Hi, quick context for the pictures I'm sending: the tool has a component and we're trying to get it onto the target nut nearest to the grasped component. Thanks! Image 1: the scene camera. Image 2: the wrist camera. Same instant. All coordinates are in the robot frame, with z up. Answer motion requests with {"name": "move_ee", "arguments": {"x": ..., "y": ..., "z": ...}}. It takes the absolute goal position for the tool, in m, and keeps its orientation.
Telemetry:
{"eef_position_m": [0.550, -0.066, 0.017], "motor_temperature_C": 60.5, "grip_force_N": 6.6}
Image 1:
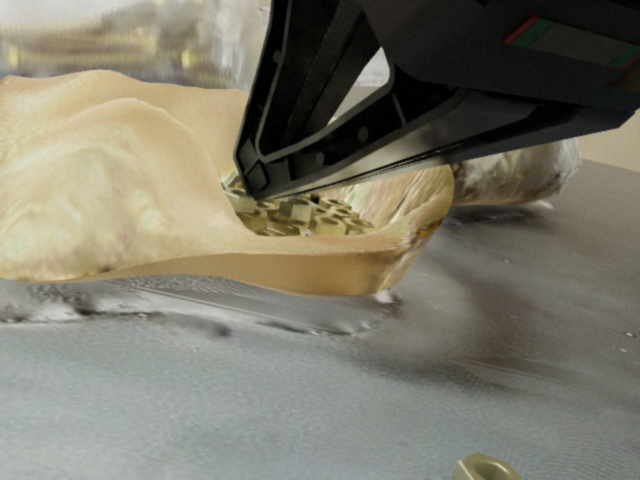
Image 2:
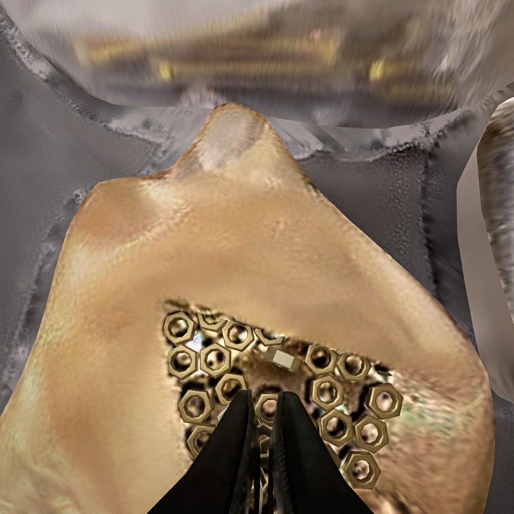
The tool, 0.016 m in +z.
{"name": "move_ee", "arguments": {"x": 0.550, "y": -0.066, "z": 0.033}}

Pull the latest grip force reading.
6.6 N
